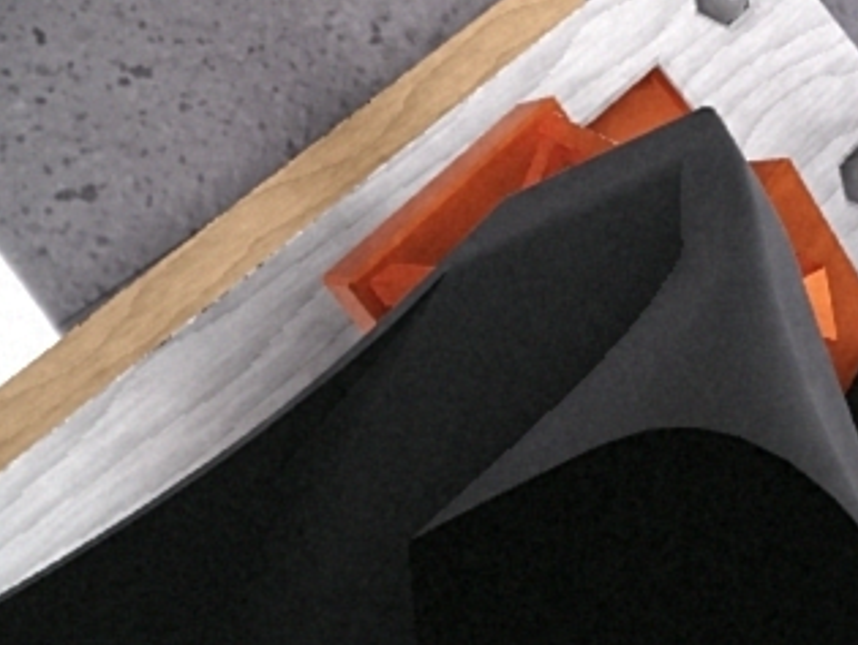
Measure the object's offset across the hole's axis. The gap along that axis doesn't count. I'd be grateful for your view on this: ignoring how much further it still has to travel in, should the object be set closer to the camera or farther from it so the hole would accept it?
farther
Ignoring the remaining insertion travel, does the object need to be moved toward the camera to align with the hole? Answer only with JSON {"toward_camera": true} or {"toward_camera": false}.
{"toward_camera": false}
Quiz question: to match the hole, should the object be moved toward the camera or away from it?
Away from it
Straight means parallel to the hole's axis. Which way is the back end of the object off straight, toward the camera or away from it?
Away from the camera, by 17°.
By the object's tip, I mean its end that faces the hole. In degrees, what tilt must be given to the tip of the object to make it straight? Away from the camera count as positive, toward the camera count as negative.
+17°
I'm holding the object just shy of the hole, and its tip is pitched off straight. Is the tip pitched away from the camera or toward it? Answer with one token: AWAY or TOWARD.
TOWARD
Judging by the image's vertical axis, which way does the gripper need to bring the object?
Up
